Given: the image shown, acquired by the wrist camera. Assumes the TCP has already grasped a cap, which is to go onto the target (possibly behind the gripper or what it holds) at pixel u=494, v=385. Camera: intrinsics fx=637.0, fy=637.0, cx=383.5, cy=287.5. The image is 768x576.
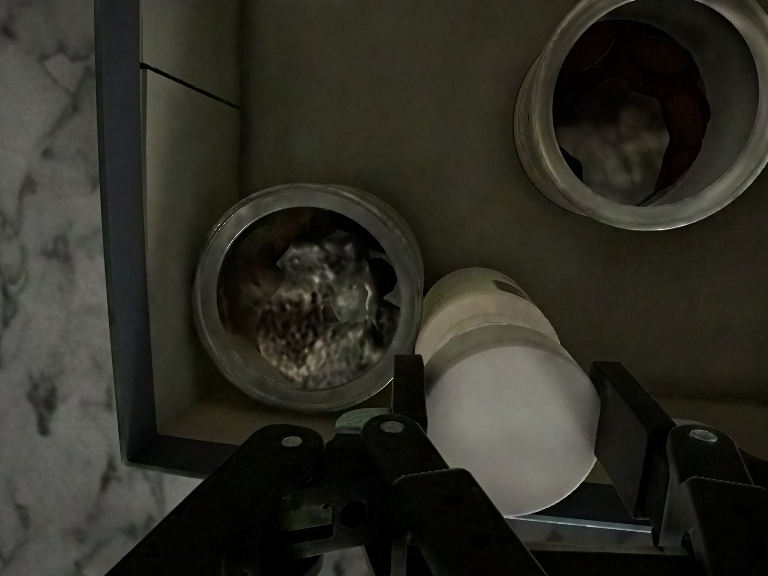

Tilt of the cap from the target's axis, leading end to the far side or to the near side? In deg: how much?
5 deg to the near side
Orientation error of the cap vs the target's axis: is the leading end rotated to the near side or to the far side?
Near side
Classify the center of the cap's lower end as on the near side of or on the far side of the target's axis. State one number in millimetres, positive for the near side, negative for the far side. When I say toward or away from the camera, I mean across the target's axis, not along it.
3.6
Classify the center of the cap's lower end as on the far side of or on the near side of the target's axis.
Near side
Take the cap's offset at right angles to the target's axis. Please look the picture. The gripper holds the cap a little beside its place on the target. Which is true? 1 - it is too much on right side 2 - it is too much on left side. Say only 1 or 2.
2
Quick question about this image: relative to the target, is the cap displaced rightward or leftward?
It's displaced leftward.
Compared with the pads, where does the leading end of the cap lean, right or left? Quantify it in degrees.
0 deg
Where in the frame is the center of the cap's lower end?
[498, 407]
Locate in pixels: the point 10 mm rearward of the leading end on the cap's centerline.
[505, 423]
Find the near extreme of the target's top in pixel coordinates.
[475, 324]
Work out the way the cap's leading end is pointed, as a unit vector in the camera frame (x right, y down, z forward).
[0.01, -0.22, 0.97]
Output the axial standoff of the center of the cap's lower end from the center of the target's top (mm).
29.4
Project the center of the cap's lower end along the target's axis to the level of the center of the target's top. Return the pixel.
[488, 375]
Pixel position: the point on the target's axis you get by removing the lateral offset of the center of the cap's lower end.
[505, 419]
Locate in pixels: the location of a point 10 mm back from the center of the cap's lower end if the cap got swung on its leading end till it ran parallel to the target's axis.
[502, 421]
